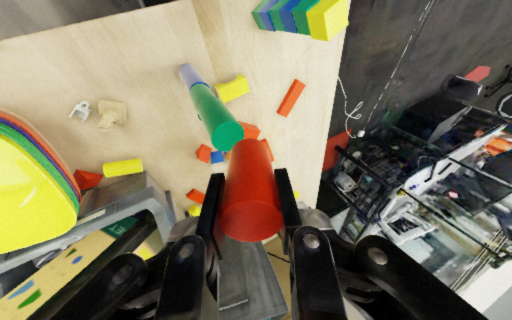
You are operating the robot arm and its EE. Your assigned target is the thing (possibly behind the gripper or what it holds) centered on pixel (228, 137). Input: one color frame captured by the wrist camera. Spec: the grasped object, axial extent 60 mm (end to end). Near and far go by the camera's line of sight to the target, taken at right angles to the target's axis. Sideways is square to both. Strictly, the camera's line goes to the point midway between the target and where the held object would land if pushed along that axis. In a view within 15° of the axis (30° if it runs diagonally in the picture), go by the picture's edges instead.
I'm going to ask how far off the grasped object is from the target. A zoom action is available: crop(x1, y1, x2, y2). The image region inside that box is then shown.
crop(180, 100, 350, 270)
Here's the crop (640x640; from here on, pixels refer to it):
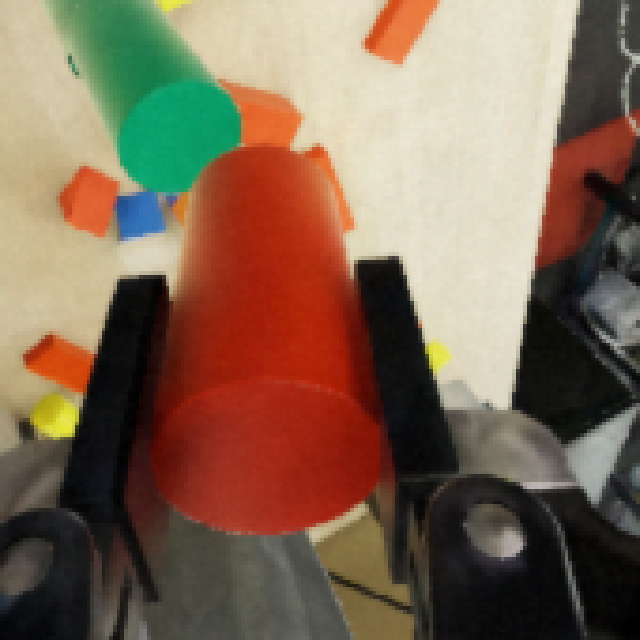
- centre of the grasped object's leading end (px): (262, 210)
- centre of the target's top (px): (183, 141)
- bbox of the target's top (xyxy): [118, 80, 243, 195]
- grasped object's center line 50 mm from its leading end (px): (267, 405)
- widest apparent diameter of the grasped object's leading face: 148 px
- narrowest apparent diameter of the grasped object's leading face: 126 px
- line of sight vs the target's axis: 35.9 deg
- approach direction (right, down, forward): [-0.42, -0.60, 0.68]
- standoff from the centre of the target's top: 29 mm
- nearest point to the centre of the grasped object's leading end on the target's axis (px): (231, 218)
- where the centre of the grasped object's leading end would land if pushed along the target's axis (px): (211, 135)

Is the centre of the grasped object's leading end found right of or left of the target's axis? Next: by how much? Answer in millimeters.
right, 6 mm

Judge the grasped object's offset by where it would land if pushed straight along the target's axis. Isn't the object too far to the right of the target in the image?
Yes

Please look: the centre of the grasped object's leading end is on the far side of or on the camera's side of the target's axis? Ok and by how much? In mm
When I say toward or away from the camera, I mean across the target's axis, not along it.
far side, 3 mm

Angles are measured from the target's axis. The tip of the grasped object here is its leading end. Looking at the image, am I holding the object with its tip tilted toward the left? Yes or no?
No

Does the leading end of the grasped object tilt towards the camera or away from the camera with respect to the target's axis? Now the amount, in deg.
away, 16.8 deg

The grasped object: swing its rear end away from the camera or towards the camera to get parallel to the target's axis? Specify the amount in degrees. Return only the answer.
away, 16.8 deg
